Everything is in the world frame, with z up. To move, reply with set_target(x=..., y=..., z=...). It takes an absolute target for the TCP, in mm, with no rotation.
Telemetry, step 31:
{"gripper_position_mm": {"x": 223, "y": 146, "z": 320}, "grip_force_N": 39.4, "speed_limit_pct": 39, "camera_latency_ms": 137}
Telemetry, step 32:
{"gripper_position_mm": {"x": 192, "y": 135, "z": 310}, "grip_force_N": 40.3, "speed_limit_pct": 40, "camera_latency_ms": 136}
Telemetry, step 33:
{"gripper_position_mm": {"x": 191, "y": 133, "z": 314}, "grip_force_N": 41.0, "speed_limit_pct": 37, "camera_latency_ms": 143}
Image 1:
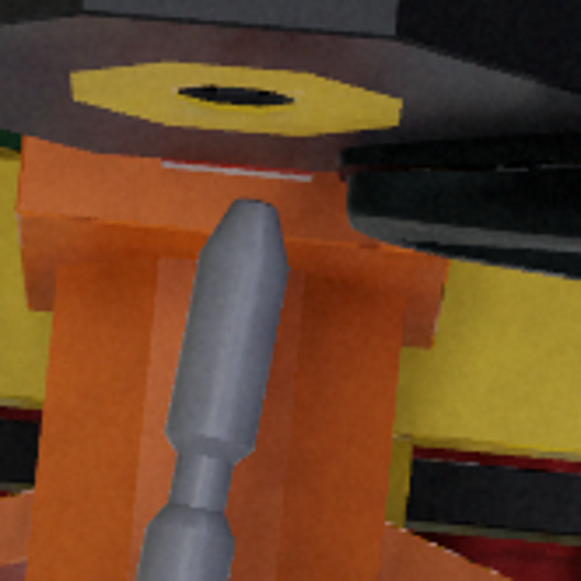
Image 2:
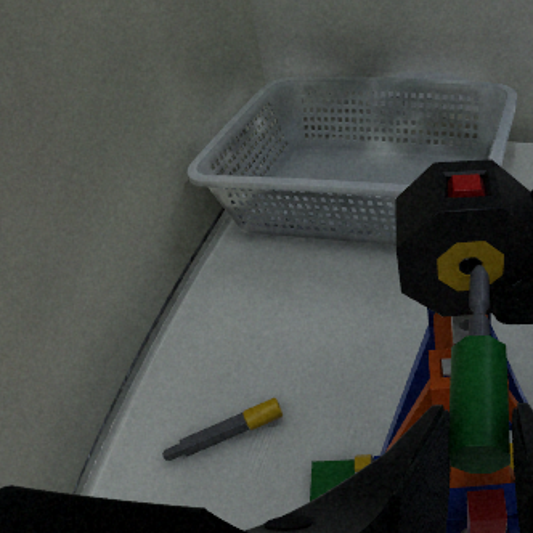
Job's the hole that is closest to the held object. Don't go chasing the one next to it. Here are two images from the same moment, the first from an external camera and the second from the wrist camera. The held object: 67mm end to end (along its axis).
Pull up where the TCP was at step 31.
{"x": 223, "y": 146, "z": 320}
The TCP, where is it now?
{"x": 191, "y": 133, "z": 314}
